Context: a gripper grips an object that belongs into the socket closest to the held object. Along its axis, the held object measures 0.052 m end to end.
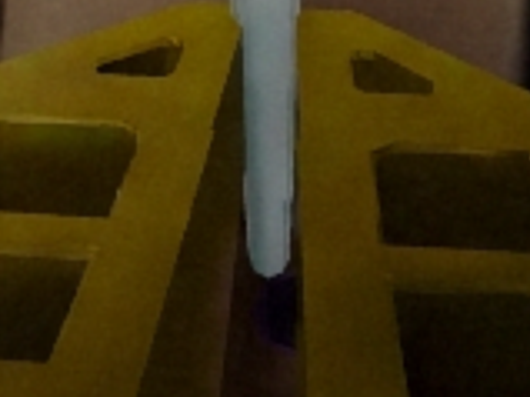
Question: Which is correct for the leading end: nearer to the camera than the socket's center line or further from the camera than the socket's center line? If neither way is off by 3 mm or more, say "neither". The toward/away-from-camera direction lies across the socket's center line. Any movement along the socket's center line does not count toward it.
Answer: Further
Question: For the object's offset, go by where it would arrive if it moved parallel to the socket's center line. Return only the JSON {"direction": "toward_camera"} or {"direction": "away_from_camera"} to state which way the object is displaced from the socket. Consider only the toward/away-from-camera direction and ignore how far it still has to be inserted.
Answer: {"direction": "away_from_camera"}
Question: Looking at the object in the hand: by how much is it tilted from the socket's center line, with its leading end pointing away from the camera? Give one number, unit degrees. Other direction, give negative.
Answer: 5
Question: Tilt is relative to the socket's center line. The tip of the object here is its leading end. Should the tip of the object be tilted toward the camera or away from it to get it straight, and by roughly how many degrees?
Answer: Toward the camera, 5°
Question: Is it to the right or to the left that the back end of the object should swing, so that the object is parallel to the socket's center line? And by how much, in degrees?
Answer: 0°
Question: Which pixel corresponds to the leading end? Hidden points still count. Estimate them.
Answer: [269, 262]
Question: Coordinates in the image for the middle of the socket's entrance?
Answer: [293, 312]
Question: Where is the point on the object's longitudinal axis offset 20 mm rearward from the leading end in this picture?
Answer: [267, 123]
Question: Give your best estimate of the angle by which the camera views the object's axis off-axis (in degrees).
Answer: 29
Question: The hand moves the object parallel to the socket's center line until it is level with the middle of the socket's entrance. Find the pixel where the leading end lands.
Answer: [269, 269]
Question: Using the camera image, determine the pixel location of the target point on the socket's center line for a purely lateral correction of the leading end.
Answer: [293, 304]
